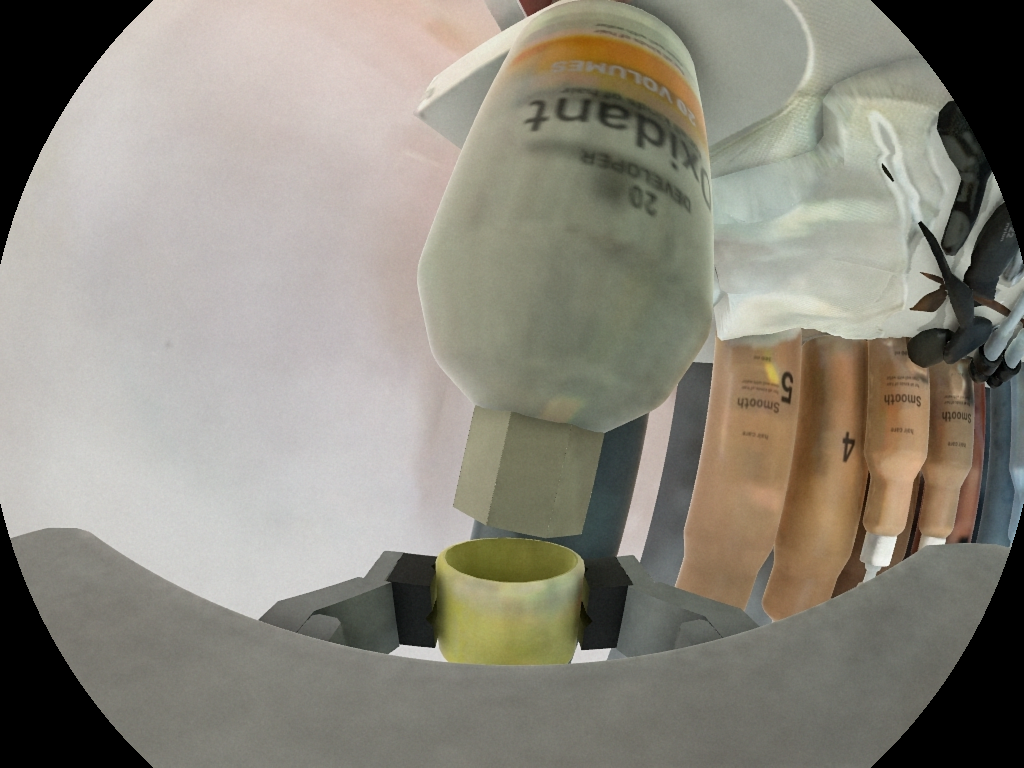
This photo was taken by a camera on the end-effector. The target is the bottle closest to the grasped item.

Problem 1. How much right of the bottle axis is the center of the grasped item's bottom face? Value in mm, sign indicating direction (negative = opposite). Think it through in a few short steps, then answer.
Leading end at [510, 556], bottle at [518, 515]
Gap along the axis ≈ 10.9 mm
Pushed straight on, it lands at [520, 512]
Its miss has a component of 2.0 px right
Scale that way ≈ 4.58 px/mm
Offset = 2.0 / 4.58 = 0.4 mm
=> 0.4
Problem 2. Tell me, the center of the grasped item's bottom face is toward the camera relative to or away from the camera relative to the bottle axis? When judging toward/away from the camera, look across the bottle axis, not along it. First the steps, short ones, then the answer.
Leading end at [510, 556], bottle at [518, 515]
Gap along the axis ≈ 10.9 mm
Pushed straight on, it lands at [520, 512]
Its miss has a component of 3.7 px away from the camera
Scale that way ≈ 1.0 px/mm
Offset = 3.7 / 1.0 = 3.7 mm
=> away
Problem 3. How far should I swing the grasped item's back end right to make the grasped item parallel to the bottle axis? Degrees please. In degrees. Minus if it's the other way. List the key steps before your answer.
Leading end at [510, 556]
20 mm back along its center line: [507, 629]
If it were straight, that would be at [492, 627]
The difference has a component of 15.1 px right
At about 4.14 px/mm, that's 15.1 / 4.14 = 3.6 mm
Its back end leans asin(3.6 / 20) = 10° that way, so its leading end points left
=> -10
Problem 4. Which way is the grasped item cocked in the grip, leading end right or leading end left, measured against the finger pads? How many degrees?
0°
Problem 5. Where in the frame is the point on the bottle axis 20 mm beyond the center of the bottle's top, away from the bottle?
[498, 596]
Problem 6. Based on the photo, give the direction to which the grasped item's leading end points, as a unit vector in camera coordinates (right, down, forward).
[0.03, -0.99, 0.13]
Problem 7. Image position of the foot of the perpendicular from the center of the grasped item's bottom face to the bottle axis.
[507, 561]
